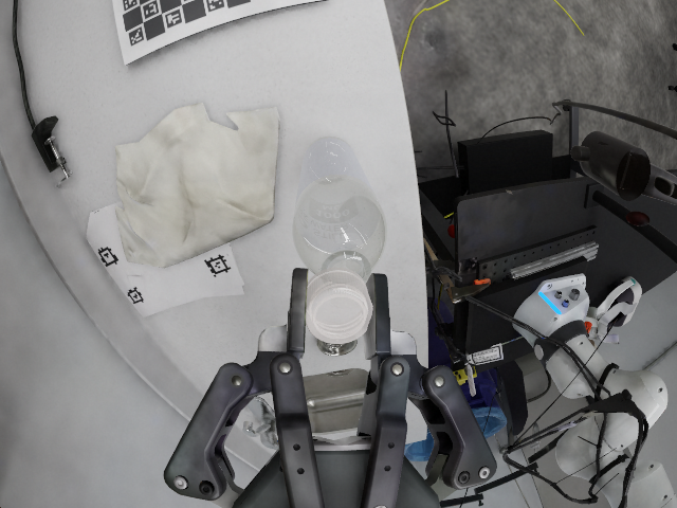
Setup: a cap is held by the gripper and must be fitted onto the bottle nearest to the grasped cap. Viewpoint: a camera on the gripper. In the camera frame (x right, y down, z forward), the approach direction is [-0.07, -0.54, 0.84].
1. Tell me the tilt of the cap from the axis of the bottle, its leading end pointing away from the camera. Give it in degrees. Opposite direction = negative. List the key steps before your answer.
If it were straight, the cap would be seen about 41° from end-on
It's seen about 30° from end-on
Its tail end leans 41 - 30 = 11° closer to the camera, so its leading end points farther from the camera
=> +11

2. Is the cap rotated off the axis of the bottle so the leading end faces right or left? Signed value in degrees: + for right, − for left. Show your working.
Leading end at (335, 296)
10 mm back along its center line: (337, 307)
If it were straight, that would be at (337, 310)
The difference has a component of 1.0 px right
At about 2.19 px/mm, that's 1.0 / 2.19 = 0.5 mm
Its tail end leans asin(0.5 / 10) = 3° that way, so its leading end points left
=> -3

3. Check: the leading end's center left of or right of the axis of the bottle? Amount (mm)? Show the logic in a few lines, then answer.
Leading end at (335, 296), bottle at (346, 274)
Gap along the axis ≈ 34.2 mm
Pushed straight on, it lands at (332, 257)
Its miss has a component of 11.9 px left
Scale that way ≈ 1.69 px/mm
Offset = 11.9 / 1.69 = 7.0 mm
=> Left, 7.0 mm

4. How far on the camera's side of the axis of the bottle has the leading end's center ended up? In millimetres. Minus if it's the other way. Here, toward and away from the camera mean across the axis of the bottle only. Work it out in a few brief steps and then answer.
Leading end at (335, 296), bottle at (346, 274)
Gap along the axis ≈ 34.2 mm
Pushed straight on, it lands at (332, 257)
Its miss has a component of 18.1 px closer to the camera
Scale that way ≈ 1.39 px/mm
Offset = 18.1 / 1.39 = 13.0 mm
=> +13.0
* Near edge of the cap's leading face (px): (331, 267)
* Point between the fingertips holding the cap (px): (337, 278)
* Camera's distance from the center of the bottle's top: 17.9 cm
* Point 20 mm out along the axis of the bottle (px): (349, 295)
